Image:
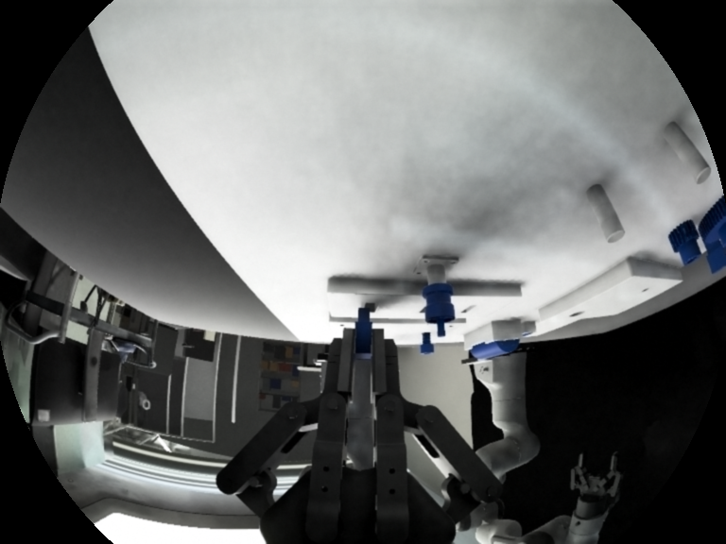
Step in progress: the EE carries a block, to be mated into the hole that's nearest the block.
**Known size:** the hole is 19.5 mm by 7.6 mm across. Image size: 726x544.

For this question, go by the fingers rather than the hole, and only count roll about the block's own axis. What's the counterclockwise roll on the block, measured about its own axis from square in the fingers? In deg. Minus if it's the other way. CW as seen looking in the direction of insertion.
1
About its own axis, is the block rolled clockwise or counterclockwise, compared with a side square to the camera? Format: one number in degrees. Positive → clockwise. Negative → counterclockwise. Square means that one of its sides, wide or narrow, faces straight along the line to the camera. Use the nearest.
-1
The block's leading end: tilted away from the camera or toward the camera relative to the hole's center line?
away
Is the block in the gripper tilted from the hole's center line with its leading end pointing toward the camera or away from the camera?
away
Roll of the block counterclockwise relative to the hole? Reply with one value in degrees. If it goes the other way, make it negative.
5
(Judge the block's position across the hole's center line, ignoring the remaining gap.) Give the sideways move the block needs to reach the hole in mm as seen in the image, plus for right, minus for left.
+3.9 mm
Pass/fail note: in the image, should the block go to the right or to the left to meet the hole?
To the right
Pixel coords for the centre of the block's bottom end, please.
x=364, y=315
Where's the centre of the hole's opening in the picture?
x=370, y=308
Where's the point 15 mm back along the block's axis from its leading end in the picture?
x=363, y=338
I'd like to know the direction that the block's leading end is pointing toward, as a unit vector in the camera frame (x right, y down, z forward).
[0.03, -0.78, 0.62]
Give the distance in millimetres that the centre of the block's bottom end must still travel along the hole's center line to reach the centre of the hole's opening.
3.9 mm
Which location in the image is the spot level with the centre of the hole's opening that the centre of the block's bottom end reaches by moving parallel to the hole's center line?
x=364, y=309
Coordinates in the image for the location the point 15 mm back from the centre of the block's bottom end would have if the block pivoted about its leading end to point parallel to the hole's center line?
x=364, y=340
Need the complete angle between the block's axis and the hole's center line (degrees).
14
